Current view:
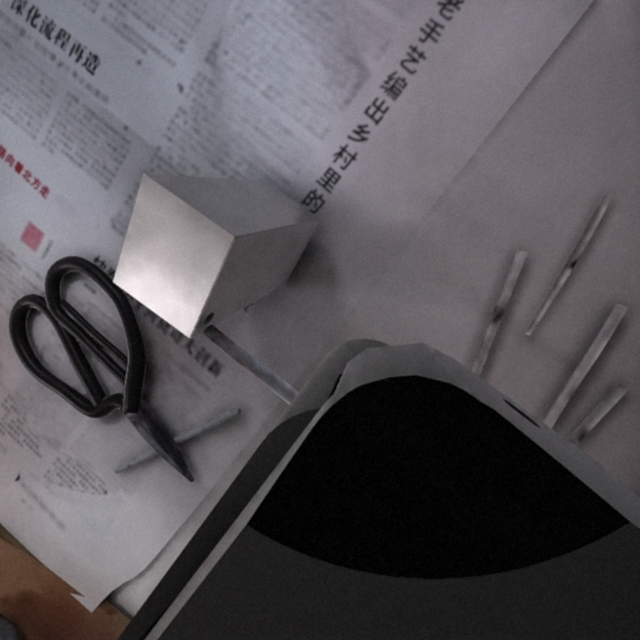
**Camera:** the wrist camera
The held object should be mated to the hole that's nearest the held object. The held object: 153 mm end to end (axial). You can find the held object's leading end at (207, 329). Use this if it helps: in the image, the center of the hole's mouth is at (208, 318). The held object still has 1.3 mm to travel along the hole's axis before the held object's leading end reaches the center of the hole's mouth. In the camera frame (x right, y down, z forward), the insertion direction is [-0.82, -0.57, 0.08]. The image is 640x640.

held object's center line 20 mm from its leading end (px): (249, 362)
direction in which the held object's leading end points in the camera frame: [-0.80, -0.59, 0.13]
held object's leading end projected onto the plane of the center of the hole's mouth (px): (204, 327)
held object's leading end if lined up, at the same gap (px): (211, 320)
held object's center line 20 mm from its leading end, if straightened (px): (251, 361)
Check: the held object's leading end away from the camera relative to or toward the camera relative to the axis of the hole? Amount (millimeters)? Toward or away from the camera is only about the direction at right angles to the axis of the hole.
2.5 mm away
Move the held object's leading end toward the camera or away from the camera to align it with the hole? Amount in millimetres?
2.5 mm toward
